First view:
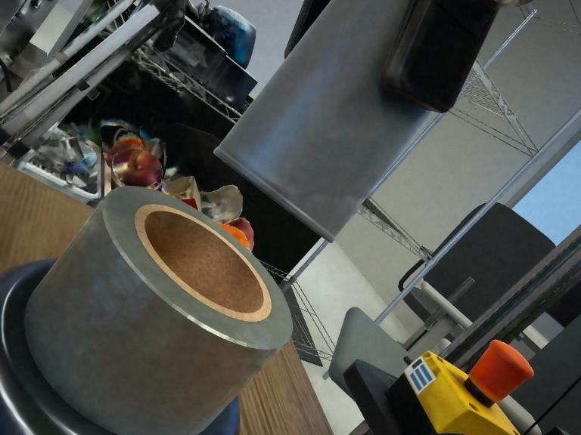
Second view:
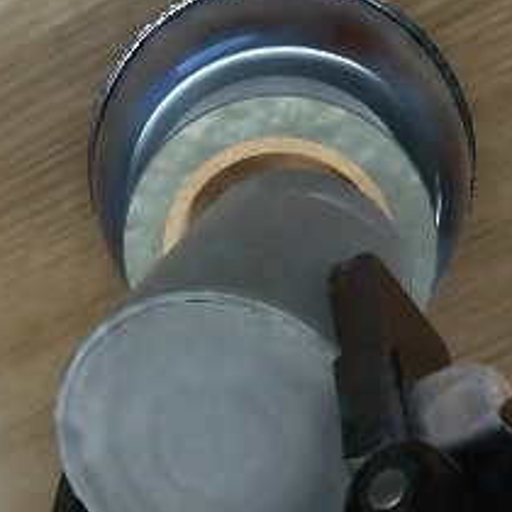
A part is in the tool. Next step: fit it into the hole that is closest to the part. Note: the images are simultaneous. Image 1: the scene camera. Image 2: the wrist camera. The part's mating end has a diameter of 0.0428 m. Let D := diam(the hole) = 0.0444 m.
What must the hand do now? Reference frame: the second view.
Tilt the part's back end 11 deg right and 2 deg towards the camera, pivoting on its leading end. Shift the part 0.0034 m left and 0.0028 m away from the camera. Then push it straight in.
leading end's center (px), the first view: x=272, y=198
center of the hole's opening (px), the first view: x=207, y=259
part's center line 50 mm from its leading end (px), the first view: x=378, y=61
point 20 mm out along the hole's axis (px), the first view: x=248, y=211
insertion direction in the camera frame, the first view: [-0.65, 0.74, 0.20]
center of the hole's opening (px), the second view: x=279, y=252
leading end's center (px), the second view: x=296, y=278
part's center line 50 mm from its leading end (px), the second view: x=236, y=399
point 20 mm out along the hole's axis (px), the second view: x=279, y=280
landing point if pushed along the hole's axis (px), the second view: x=294, y=239
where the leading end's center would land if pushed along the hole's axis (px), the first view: x=212, y=268

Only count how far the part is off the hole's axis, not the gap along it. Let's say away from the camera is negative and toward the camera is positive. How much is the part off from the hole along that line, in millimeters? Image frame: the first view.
+3.2 mm

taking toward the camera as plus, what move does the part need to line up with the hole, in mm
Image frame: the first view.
-3.2 mm
